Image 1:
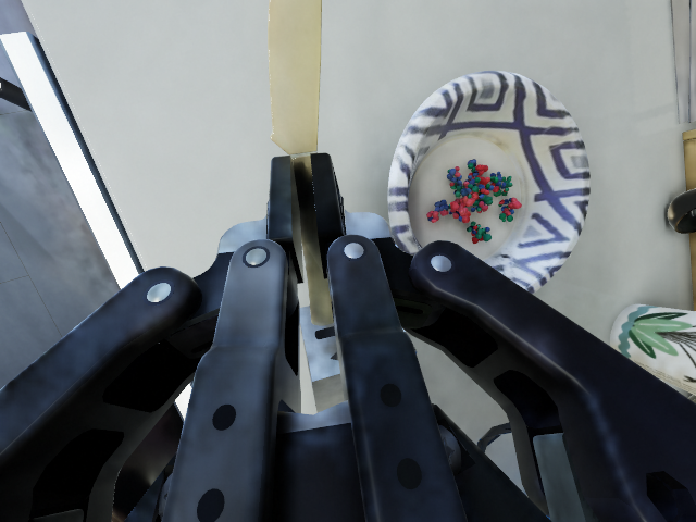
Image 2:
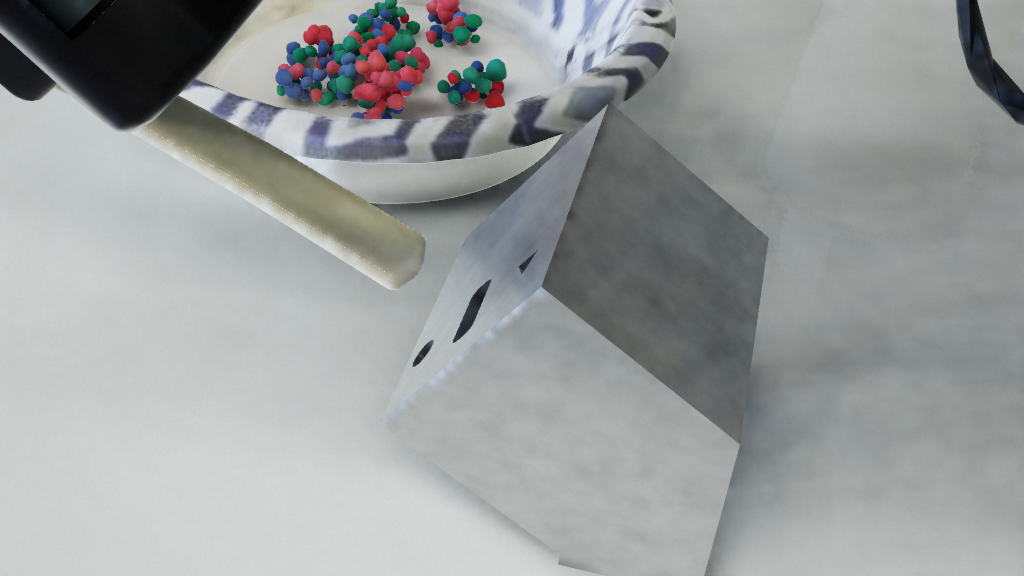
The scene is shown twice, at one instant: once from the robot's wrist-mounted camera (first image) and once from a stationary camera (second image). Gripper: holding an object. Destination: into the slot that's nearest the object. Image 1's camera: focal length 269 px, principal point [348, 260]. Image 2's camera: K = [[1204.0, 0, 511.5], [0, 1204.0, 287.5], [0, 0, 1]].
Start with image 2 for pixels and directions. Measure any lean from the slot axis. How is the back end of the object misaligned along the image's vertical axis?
Tilted down
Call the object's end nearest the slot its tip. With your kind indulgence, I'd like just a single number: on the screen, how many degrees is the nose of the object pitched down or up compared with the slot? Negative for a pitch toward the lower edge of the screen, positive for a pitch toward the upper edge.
+6°
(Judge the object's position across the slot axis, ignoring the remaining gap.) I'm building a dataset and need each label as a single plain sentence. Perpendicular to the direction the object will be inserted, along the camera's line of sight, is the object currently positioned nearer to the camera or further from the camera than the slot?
It is positioned nearer to the camera.
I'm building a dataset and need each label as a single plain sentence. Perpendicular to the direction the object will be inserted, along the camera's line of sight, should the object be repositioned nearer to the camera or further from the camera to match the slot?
It should be repositioned further from the camera.
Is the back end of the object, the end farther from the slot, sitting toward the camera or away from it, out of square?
Away from it
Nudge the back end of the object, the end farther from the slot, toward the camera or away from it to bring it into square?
Toward the camera
